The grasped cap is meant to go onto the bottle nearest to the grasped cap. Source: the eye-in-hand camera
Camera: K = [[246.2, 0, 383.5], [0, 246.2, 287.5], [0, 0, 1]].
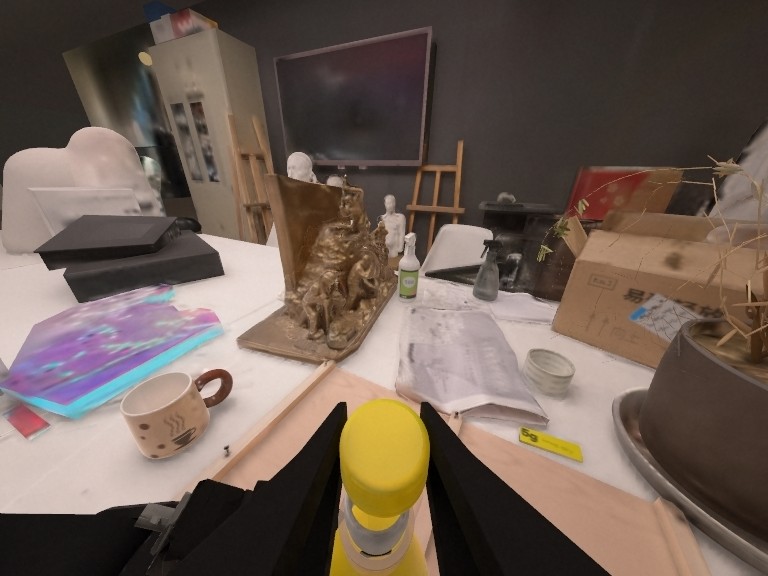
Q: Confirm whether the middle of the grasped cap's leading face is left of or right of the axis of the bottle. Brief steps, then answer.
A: Bottom at (384, 462), bottle at (376, 495)
Gap along the axis ≈ 21.4 mm
Pushed straight on, it lands at (383, 495)
Its miss has a component of 6.3 px right
Scale that way ≈ 2.48 px/mm
Offset = 6.3 / 2.48 = 2.5 mm
=> Right
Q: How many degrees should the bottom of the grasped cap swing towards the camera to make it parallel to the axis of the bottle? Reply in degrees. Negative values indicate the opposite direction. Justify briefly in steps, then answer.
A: If it were straight, the grasped cap would be seen about 30° from end-on
It's seen about 23° from end-on
Its rear end leans 30 - 23 = 7° towards the camera, so its bottom points away from the camera
=> 7
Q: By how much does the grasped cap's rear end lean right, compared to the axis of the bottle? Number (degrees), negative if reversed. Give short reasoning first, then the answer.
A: Bottom at (384, 462)
10 mm back along its center line: (384, 449)
If it were straight, that would be at (384, 445)
The difference has a component of 0.1 px left
At about 2.88 px/mm, that's 0.1 / 2.88 = 0.0 mm
Its rear end leans asin(0.0 / 10) = 0° that way
=> 0
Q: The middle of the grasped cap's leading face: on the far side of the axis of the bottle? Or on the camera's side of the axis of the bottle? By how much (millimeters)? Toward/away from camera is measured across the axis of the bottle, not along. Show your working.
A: Bottom at (384, 462), bottle at (376, 495)
Gap along the axis ≈ 21.4 mm
Pushed straight on, it lands at (383, 495)
Its miss has a component of 0.1 px away from the camera
Scale that way ≈ 2.94 px/mm
Offset = 0.1 / 2.94 = 0.0 mm
=> 0.0 mm
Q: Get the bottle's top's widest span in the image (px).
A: 75
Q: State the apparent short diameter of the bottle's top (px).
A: 63
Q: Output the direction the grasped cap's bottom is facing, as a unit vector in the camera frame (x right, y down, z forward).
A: [-0.01, 0.85, 0.53]
